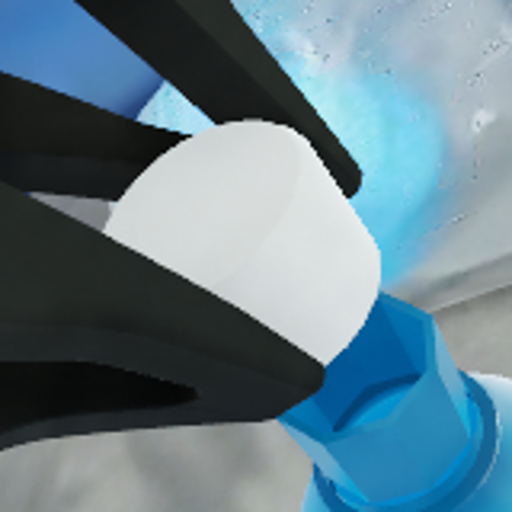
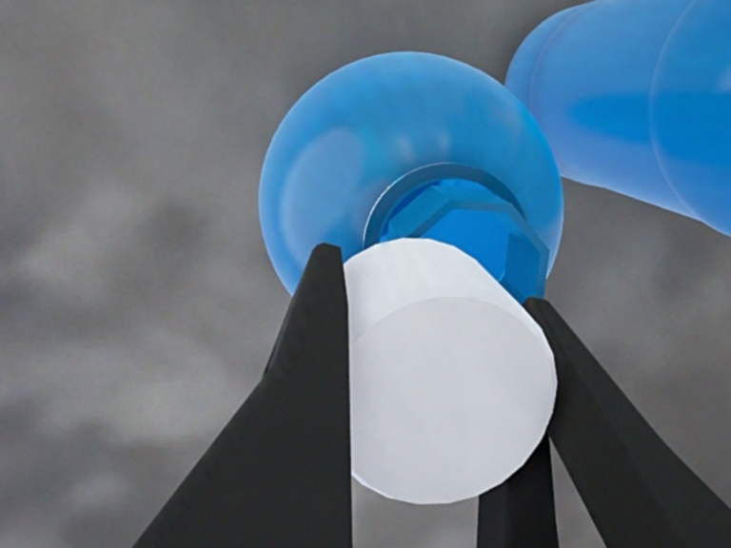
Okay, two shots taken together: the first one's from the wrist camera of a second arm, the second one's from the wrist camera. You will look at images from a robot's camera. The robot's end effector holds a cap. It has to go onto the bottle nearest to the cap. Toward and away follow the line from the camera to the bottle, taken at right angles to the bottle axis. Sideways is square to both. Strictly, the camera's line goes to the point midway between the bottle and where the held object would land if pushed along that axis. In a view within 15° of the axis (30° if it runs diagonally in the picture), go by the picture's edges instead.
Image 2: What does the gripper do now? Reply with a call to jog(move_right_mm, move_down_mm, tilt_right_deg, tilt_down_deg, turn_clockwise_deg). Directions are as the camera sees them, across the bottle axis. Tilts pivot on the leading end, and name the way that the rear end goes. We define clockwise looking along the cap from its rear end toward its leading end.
jog(11.1, -7.8, -4, -4, 0)
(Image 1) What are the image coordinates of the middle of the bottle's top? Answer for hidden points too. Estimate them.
[353, 364]
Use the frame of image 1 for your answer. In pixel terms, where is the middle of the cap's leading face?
[278, 300]
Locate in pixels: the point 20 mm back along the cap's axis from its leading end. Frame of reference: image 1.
[208, 226]
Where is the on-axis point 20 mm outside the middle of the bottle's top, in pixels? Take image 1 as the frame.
[300, 281]
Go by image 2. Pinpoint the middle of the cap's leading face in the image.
[408, 335]
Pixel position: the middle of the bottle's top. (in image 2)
[473, 275]
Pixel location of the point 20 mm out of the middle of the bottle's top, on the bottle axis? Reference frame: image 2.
[502, 307]
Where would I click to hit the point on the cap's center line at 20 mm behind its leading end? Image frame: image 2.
[436, 390]
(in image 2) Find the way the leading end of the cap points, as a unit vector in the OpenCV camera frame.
[-0.14, -0.28, 0.95]
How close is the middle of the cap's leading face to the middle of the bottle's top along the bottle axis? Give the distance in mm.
6 mm
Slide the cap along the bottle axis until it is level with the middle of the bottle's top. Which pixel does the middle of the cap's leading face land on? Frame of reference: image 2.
[403, 324]
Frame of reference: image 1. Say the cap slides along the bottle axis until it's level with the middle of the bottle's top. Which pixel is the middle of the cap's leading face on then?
[295, 324]
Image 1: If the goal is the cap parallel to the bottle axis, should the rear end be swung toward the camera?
no
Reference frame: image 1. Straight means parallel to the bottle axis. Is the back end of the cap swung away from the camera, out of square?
No
